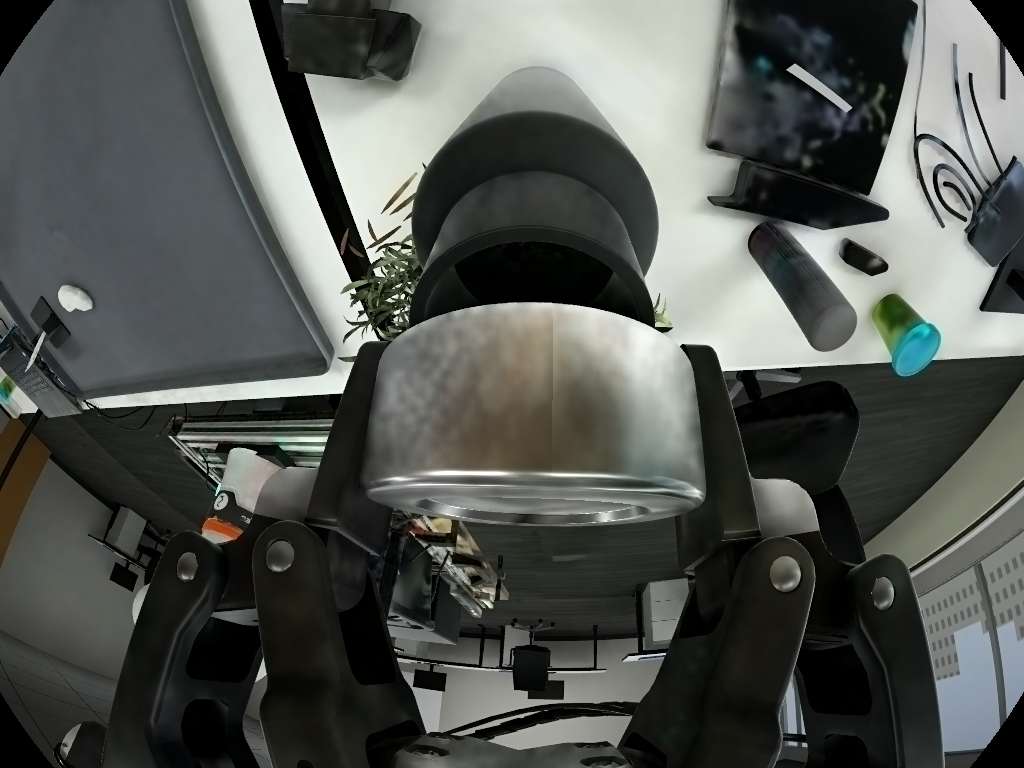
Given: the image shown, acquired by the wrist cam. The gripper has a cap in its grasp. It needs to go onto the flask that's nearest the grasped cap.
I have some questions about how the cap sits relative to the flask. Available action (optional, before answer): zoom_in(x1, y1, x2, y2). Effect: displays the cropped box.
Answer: zoom_in(290, 110, 770, 590)
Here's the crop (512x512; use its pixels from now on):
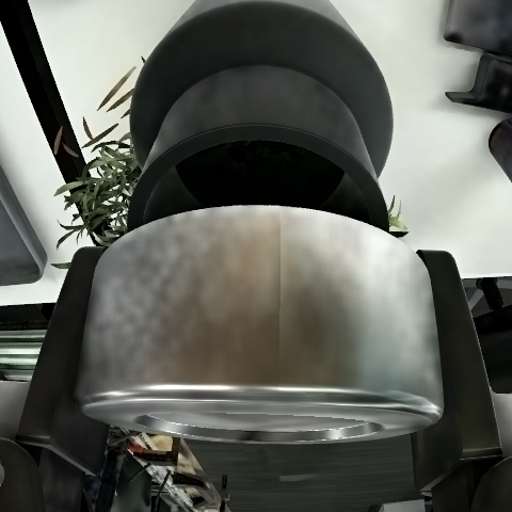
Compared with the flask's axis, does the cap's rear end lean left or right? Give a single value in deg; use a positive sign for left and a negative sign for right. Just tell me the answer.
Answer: 0
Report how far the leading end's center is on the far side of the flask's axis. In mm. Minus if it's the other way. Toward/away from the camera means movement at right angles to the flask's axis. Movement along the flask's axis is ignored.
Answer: 3.0
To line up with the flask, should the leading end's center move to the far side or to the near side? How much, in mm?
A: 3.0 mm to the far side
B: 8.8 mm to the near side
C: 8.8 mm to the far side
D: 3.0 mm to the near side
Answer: D
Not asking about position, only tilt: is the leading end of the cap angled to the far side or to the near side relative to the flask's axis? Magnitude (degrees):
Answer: Near side, 19 deg
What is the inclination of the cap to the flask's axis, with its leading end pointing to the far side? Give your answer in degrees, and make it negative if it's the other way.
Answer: -19
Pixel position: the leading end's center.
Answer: (261, 299)
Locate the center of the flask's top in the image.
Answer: (257, 245)
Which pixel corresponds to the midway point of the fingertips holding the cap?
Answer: (265, 264)
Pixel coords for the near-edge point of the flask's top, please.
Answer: (260, 122)
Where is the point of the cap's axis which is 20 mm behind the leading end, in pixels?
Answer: (258, 414)
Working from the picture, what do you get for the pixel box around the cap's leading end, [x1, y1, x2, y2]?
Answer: [96, 201, 429, 347]
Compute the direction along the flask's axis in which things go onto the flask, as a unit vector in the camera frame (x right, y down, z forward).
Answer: [0.06, -0.74, 0.67]
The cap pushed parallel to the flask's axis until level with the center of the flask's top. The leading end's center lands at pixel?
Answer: (263, 257)
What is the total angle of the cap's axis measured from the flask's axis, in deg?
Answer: 19 deg
